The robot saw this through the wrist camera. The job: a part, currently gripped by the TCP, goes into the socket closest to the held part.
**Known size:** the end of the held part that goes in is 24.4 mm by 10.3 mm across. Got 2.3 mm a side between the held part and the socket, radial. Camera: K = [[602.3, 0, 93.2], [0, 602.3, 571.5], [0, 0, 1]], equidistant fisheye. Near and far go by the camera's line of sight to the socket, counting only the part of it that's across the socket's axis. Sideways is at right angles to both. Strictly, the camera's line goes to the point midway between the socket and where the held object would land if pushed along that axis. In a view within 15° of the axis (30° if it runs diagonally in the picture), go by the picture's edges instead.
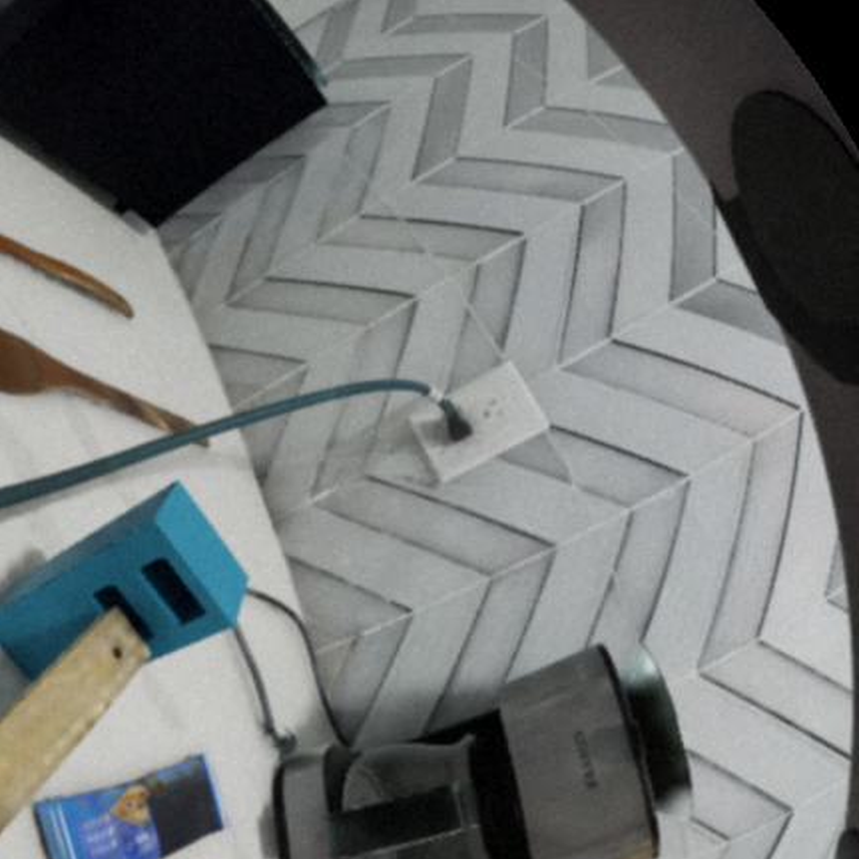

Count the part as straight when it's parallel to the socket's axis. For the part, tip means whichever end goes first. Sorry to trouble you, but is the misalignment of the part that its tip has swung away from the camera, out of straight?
Yes
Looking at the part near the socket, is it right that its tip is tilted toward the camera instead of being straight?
No
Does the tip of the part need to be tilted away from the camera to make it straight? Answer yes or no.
no
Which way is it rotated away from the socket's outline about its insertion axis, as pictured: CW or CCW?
CCW
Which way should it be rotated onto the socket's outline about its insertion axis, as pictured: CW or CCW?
CW
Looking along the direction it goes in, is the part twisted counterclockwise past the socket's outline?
Yes.
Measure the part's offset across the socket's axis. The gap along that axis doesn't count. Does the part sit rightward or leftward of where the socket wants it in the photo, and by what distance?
Rightward, 5.3 mm
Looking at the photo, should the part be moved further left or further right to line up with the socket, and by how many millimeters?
Further left, 5.3 mm
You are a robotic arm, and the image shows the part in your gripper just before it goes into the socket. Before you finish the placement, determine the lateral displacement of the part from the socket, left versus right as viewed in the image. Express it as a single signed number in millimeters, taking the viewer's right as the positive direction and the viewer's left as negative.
+5.3 mm
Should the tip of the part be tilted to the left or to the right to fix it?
The tip should be tilted to the left.
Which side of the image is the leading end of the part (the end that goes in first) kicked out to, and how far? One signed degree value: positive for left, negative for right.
-9.2°
